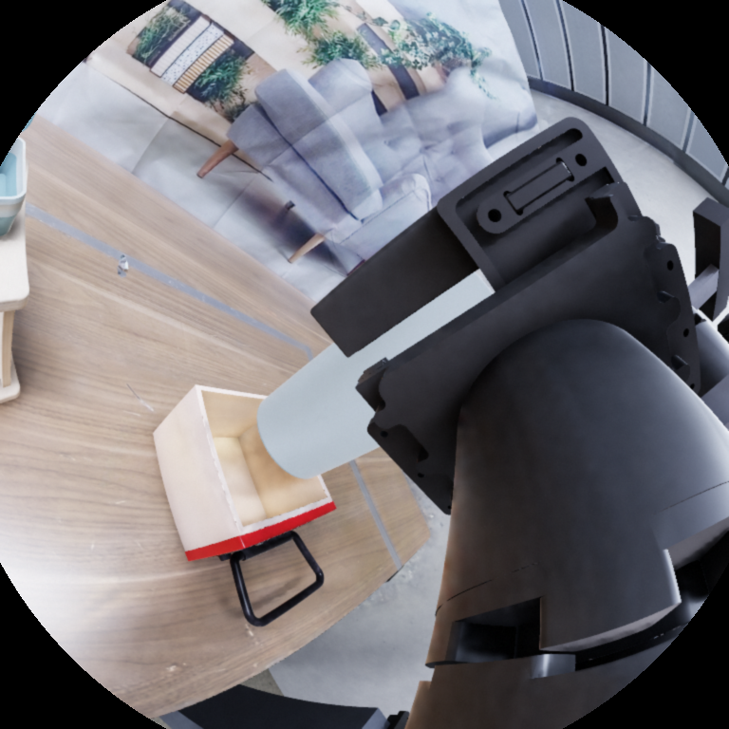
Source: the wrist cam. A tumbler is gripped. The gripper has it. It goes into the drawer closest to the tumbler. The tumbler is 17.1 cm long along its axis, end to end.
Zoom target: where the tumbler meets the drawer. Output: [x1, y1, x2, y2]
[150, 370, 390, 610]
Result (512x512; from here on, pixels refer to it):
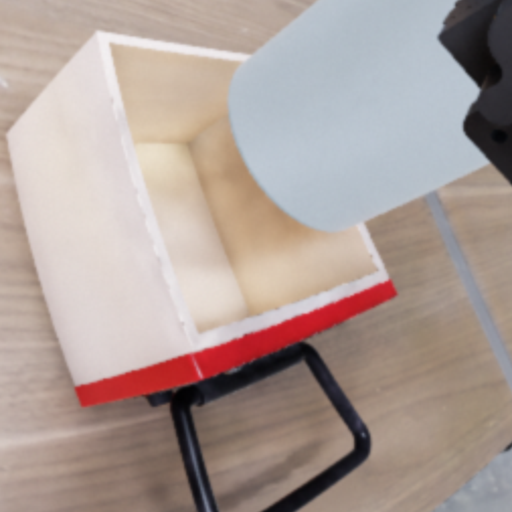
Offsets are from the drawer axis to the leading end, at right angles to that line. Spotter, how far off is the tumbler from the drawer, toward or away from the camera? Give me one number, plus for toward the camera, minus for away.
-5.3 mm
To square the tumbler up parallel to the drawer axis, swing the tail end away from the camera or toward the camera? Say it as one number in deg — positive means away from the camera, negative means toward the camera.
-3
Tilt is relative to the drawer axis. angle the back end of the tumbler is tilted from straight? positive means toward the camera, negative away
-3°
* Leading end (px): [298, 143]
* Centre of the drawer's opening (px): [251, 173]
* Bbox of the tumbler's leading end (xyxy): [225, 59, 361, 233]
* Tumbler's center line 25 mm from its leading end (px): [348, 112]
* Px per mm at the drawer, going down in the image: 2.6
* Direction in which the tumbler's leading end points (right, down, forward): [-0.81, 0.54, 0.21]
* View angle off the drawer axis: 49°
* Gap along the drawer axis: 23.1 mm
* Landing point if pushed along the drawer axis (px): [258, 168]
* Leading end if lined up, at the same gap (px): [291, 149]
